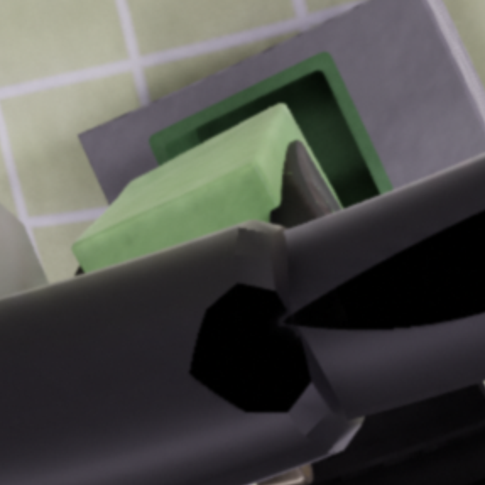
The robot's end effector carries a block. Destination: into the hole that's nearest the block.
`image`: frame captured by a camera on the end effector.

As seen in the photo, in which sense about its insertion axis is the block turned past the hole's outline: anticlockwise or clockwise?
anticlockwise

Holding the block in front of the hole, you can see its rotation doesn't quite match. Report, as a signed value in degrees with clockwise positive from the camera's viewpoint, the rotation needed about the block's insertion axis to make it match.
+2 degrees

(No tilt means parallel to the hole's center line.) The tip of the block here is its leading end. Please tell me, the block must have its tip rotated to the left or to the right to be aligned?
To the right.

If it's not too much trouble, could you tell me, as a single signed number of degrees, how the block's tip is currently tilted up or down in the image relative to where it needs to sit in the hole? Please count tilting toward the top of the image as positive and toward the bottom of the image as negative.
+3°
